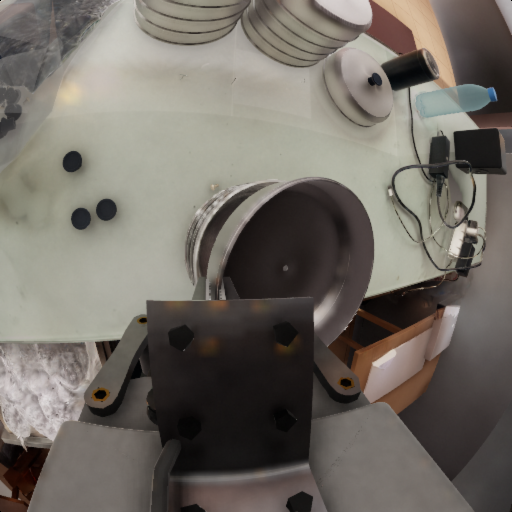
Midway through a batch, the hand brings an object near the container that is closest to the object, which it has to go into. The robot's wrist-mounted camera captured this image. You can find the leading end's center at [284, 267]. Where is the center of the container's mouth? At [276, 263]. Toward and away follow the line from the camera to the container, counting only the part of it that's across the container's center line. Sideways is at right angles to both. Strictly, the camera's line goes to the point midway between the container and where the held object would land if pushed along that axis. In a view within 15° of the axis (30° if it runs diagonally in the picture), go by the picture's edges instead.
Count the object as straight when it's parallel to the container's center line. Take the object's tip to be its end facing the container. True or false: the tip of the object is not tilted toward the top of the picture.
False

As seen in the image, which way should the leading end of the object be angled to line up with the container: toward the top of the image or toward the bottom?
bottom

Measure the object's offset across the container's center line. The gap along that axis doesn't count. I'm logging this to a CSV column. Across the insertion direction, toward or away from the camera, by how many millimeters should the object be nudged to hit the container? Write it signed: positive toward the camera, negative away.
-2

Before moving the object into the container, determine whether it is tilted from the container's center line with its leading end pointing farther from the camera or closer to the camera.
Closer

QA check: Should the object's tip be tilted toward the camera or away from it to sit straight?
The tip should be tilted 7° away from the camera.

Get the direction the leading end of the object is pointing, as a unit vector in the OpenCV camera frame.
[-0.49, -0.26, 0.84]

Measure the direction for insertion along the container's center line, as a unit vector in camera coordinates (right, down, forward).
[-0.40, -0.19, 0.90]

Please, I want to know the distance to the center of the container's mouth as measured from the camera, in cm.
23.6 cm

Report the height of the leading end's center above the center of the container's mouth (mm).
18 mm

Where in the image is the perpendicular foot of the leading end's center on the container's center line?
[286, 267]

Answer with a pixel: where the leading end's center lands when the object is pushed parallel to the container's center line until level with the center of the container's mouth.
[274, 263]
